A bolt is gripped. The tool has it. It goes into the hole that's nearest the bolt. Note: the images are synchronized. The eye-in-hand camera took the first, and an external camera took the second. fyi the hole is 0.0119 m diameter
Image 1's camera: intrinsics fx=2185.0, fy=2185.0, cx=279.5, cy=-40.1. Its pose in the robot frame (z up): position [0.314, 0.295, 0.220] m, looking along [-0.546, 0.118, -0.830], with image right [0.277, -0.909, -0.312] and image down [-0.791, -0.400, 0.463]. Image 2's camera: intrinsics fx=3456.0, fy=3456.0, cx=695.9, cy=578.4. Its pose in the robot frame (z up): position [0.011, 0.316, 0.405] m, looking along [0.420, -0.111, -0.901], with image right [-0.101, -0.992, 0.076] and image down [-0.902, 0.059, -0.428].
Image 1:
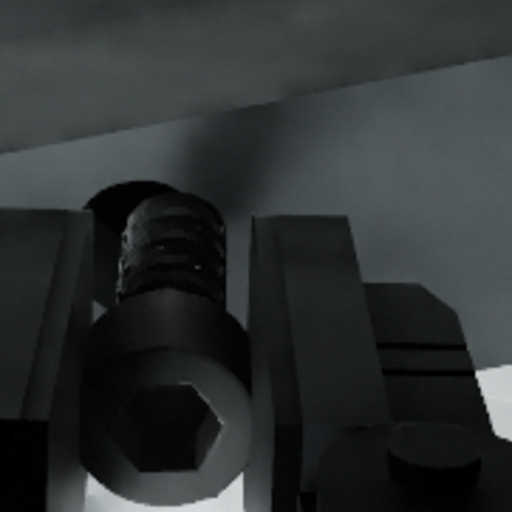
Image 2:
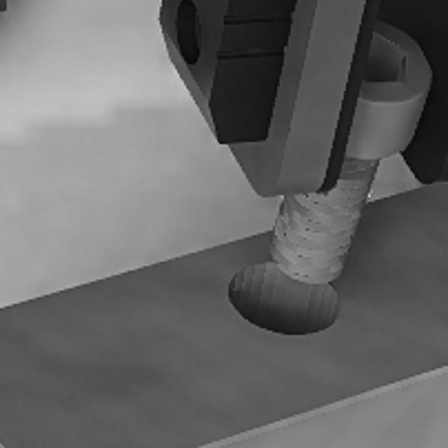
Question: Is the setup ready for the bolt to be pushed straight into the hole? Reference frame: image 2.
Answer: No. Swing the bolt's back end 4° left and 6° to the far side, pivoting on its leading end. Move the bolt 3.6 mm to the near side. Then slide it straight in.
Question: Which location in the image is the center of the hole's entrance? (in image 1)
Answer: [141, 249]
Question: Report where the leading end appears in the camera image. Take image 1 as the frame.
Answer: [174, 235]
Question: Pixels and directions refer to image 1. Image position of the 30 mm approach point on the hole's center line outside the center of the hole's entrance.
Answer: [117, 406]
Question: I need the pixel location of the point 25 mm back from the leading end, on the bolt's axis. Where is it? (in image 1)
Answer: [165, 403]
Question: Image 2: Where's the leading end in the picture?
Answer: [305, 256]
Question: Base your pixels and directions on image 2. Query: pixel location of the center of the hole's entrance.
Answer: [284, 298]
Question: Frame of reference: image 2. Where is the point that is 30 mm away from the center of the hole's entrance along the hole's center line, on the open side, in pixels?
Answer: [334, 66]
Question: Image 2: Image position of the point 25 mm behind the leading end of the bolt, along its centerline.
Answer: [363, 82]
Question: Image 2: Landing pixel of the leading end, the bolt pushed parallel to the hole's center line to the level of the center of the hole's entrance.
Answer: [300, 280]
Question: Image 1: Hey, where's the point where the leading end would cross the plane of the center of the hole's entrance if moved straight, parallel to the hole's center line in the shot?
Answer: [176, 221]
